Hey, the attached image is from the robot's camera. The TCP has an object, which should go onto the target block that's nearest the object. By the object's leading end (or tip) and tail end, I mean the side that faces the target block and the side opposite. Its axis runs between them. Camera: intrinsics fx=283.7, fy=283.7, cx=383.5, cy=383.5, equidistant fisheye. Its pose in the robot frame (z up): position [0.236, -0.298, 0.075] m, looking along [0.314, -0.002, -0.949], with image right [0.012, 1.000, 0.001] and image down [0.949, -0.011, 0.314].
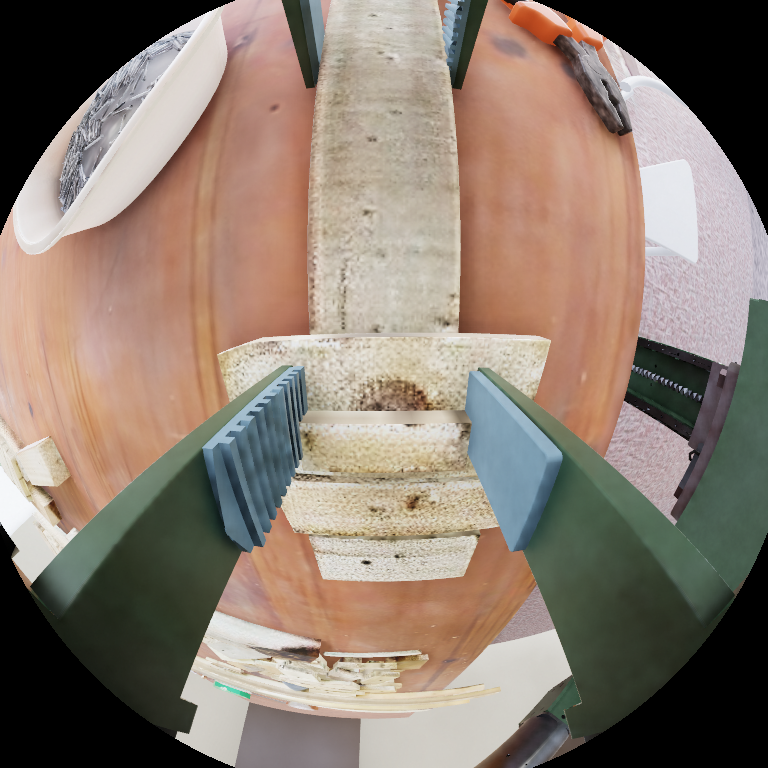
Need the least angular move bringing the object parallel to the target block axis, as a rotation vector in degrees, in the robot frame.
[0, -1, 0]
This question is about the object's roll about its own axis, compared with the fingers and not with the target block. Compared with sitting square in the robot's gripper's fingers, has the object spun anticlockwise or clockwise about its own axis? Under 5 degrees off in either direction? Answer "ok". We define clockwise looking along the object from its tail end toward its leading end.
ok
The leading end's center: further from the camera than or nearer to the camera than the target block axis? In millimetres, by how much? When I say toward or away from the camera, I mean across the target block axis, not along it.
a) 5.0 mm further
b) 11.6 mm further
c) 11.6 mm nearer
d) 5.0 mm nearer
a
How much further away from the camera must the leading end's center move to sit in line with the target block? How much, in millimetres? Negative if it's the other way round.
-5.0
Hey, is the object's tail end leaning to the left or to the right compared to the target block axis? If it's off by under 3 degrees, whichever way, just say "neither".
neither
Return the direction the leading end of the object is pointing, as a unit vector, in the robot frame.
[-0.02, 0.00, -1.00]
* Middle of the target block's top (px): (384, 417)
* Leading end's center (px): (384, 434)
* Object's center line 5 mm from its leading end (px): (384, 443)
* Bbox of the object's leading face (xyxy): [302, 409, 465, 455]
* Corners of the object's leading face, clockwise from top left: (302, 409), (465, 409), (459, 454), (308, 455)
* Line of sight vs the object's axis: 29 degrees
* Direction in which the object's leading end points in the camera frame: [0.00, -0.33, 0.94]
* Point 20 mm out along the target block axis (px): (384, 452)
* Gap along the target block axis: 1.6 mm
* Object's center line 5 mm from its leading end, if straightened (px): (384, 442)
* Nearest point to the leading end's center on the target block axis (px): (384, 420)
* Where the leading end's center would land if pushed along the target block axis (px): (384, 432)
